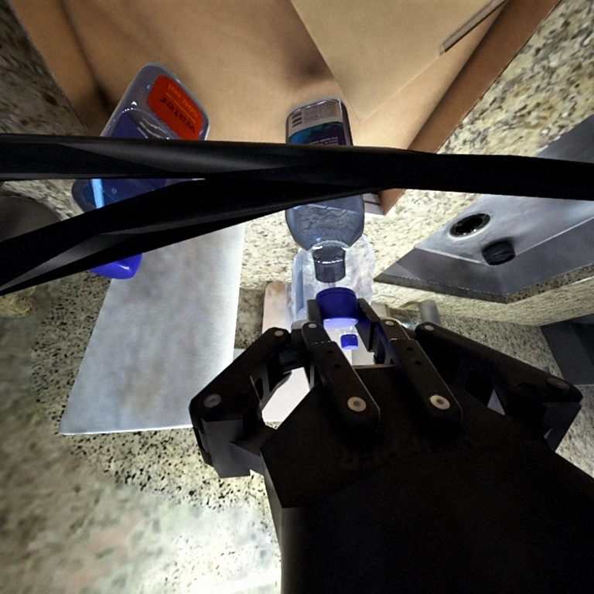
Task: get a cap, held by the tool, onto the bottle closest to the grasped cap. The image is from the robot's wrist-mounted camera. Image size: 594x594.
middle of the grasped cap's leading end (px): (335, 295)
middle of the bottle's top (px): (330, 275)
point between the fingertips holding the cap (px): (334, 310)
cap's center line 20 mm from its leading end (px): (337, 321)
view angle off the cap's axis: 67°
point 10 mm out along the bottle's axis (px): (331, 288)
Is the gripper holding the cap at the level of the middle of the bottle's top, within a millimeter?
no
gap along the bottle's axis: 14 mm
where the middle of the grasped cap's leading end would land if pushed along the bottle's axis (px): (333, 278)
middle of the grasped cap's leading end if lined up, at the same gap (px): (332, 292)
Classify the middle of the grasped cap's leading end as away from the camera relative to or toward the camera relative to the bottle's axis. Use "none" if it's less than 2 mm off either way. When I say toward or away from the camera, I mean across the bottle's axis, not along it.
away
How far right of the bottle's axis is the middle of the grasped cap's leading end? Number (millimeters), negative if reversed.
+2
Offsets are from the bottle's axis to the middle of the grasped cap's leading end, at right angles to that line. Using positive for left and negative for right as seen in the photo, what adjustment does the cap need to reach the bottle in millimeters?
+2 mm
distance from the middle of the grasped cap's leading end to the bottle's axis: 5 mm
